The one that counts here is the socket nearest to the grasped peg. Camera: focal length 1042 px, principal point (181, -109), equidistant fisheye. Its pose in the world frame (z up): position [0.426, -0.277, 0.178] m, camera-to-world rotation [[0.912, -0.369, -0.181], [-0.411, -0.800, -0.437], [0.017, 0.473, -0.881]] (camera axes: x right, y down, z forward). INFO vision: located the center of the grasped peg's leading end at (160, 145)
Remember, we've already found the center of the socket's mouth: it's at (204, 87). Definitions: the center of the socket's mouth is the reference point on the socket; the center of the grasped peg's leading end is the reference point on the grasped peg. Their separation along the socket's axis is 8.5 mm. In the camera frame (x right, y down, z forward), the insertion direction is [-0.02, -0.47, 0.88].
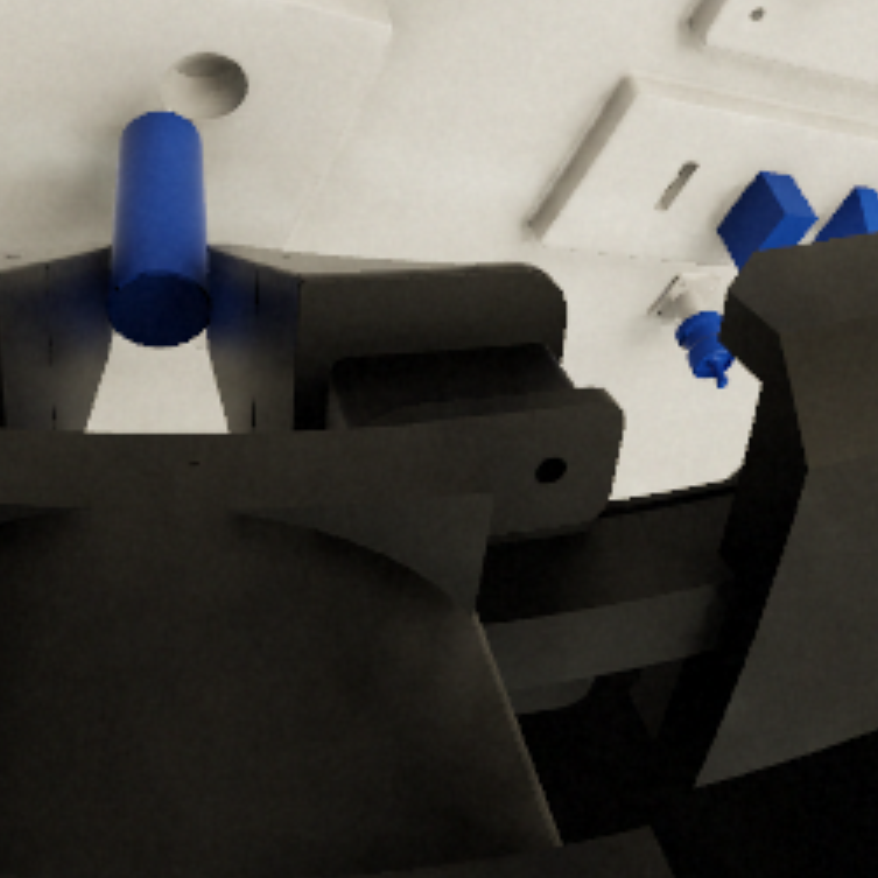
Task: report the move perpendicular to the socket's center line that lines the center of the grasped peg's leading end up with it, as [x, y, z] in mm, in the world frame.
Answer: [10.9, 3.2, 0.0]
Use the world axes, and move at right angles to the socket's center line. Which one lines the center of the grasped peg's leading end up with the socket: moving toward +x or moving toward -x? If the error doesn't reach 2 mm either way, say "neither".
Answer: +x
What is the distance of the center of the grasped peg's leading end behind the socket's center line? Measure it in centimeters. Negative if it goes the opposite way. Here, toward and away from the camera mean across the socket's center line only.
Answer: 0.72
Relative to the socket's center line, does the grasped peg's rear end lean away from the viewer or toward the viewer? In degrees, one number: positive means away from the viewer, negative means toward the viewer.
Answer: -10.3
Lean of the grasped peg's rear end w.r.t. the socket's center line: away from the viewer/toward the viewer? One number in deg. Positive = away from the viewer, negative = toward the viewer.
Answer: -10.3
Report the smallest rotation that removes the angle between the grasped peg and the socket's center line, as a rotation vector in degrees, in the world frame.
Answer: [9, -4, 0]
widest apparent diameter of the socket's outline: 87 px
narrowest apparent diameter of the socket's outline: 66 px
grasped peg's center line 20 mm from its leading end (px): (160, 205)
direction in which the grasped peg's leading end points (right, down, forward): [-0.01, -0.31, 0.95]
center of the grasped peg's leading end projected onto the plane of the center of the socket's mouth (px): (160, 117)
